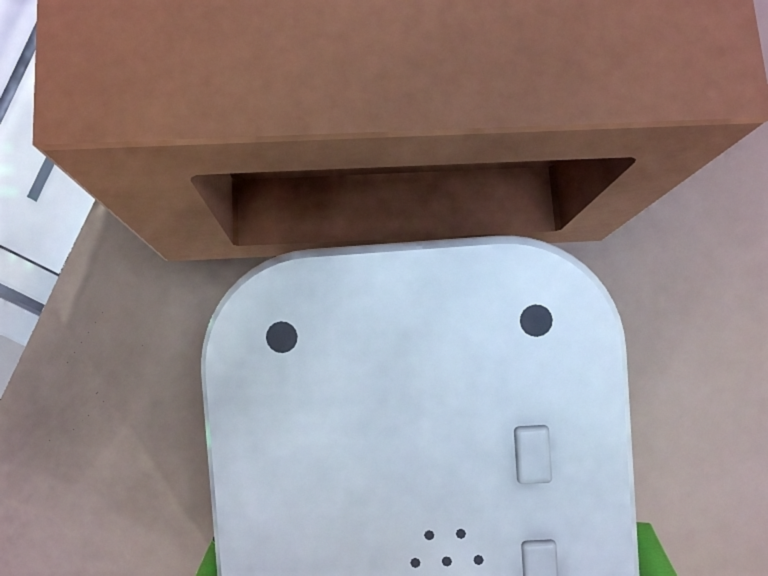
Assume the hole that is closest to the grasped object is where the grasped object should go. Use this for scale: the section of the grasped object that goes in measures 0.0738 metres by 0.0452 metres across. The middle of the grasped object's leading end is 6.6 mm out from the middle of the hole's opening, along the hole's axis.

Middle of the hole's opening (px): [406, 208]
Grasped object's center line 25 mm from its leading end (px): [413, 366]
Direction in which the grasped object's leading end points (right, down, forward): [-0.07, -1.00, -0.04]
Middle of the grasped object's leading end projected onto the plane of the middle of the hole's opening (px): [402, 213]

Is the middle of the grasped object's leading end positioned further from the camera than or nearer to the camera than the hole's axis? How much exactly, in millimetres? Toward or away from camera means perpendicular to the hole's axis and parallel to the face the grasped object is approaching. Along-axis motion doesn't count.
3.6 mm further

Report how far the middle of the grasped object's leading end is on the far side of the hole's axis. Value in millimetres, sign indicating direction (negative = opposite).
3.6

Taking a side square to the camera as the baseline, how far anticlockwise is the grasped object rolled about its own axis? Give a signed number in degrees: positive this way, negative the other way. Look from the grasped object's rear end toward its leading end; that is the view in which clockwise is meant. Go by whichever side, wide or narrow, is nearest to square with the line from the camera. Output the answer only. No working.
1

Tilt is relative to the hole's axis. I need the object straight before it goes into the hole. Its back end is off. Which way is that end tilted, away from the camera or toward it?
Away from the camera.

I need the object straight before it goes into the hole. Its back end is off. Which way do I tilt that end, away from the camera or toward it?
Toward the camera.

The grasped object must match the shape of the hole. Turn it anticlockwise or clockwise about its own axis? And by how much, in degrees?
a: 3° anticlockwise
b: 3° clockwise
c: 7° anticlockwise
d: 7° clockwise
d

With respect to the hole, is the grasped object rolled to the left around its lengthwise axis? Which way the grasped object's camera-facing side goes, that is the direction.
Yes
